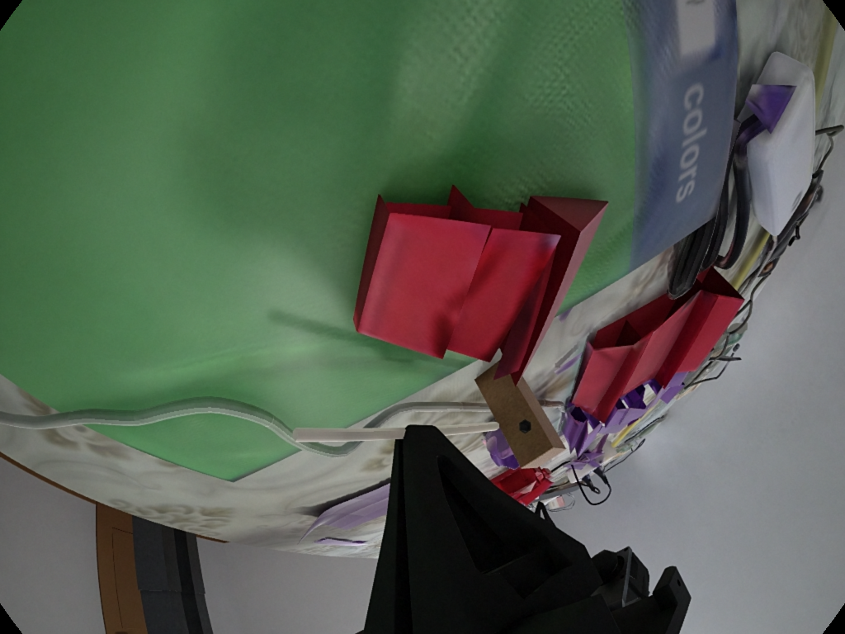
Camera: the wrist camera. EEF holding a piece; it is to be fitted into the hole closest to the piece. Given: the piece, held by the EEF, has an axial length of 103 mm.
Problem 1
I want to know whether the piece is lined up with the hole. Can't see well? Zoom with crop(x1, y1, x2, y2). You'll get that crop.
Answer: crop(470, 370, 570, 470)
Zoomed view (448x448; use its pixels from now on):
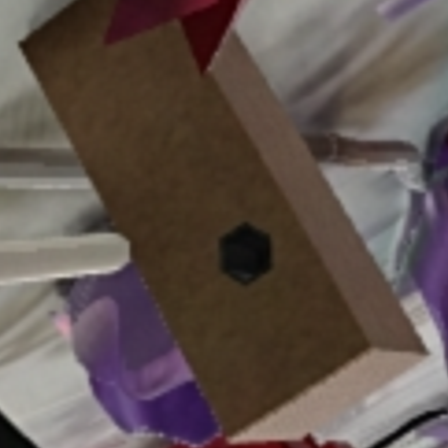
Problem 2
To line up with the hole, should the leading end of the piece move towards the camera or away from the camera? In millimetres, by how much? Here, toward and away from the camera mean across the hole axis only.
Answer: 9.2 mm towards
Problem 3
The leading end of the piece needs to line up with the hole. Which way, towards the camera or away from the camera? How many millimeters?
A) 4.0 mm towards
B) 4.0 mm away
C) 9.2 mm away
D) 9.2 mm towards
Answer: D
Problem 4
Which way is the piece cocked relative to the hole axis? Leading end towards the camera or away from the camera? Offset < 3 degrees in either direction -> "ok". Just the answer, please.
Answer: Towards
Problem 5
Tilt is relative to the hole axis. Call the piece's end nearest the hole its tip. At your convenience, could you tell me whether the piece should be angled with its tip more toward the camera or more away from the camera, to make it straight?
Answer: Away
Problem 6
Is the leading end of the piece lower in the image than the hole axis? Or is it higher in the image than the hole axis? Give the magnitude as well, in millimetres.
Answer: 3.1 mm lower
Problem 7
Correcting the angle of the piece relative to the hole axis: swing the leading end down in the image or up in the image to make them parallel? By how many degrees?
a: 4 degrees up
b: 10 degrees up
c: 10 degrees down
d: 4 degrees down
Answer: c
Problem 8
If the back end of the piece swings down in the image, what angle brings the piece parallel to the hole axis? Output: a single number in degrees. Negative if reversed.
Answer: -10
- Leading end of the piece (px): [117, 251]
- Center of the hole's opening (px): [245, 254]
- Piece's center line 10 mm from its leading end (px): [65, 256]
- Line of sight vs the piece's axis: 33 degrees
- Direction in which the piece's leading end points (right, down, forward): [0.71, 0.19, 0.68]
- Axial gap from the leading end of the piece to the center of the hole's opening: 14.3 mm
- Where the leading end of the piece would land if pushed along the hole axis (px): [169, 263]
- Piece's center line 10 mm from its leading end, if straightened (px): [76, 242]
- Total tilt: 12 degrees
